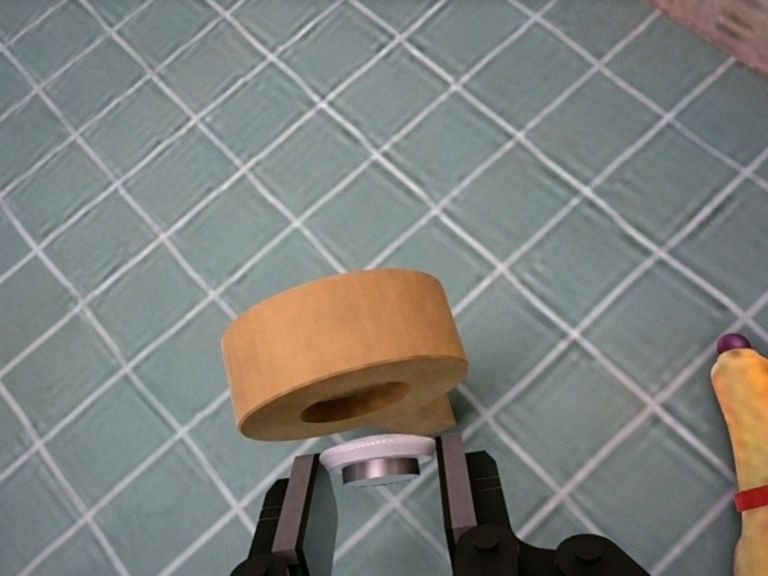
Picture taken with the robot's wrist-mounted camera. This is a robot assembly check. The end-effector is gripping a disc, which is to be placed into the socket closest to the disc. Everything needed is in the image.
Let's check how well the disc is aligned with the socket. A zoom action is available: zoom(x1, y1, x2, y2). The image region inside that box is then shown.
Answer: zoom(210, 290, 470, 550)
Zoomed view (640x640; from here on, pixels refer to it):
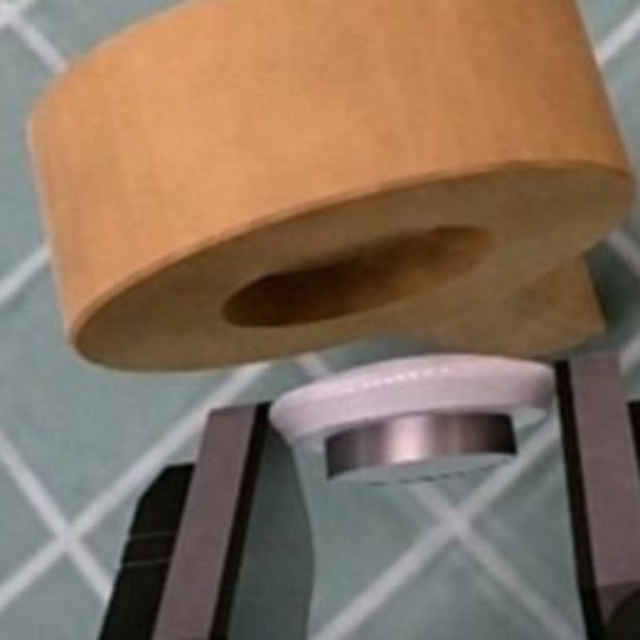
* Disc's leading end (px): (410, 363)
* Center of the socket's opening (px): (360, 279)
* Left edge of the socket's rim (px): (221, 318)
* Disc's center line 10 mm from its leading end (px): (422, 463)
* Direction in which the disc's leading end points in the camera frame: [-0.12, -0.92, 0.36]
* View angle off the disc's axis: 80°
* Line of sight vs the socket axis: 76°
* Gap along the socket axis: 12.5 mm
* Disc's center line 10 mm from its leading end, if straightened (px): (437, 459)
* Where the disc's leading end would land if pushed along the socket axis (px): (379, 248)
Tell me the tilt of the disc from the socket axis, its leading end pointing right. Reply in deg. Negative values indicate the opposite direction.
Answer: 9
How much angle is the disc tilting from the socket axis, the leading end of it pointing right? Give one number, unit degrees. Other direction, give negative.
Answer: 9
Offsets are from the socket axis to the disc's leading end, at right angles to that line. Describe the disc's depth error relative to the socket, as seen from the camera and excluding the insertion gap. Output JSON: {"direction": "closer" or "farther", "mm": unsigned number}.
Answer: {"direction": "closer", "mm": 10.8}
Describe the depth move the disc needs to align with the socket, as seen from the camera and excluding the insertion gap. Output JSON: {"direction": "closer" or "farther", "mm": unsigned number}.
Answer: {"direction": "farther", "mm": 10.8}
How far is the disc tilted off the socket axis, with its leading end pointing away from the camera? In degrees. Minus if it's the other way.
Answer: -1
